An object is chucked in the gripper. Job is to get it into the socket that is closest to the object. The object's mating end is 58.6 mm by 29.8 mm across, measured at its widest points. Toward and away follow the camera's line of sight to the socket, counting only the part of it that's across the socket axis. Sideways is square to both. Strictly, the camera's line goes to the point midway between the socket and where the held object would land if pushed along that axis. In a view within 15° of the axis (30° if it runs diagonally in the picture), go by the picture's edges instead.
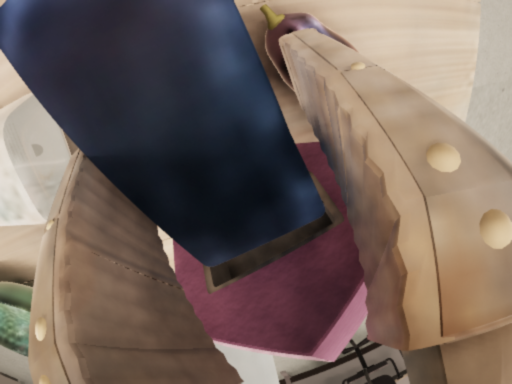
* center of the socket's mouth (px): (262, 230)
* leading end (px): (259, 221)
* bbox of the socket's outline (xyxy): [204, 175, 336, 288]
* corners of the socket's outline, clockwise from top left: (204, 235), (305, 175), (336, 221), (213, 288)
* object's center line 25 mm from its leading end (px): (234, 185)
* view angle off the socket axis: 42°
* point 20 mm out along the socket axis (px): (240, 206)
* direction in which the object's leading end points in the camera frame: [0.40, 0.64, 0.65]
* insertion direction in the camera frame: [0.46, 0.60, 0.65]
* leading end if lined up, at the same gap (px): (258, 225)
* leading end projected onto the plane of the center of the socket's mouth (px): (263, 225)
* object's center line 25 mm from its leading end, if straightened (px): (231, 188)
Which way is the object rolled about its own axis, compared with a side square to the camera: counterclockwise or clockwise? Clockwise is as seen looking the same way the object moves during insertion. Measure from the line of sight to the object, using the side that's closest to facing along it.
clockwise
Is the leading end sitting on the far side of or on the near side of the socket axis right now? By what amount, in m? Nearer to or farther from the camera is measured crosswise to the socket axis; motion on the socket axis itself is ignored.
0.0017 m to the far side
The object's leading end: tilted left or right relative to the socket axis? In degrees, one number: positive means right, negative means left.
-4
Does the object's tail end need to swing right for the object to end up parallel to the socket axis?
no
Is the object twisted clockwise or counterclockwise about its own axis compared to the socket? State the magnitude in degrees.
2° clockwise
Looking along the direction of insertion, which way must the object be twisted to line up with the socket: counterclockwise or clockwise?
counterclockwise
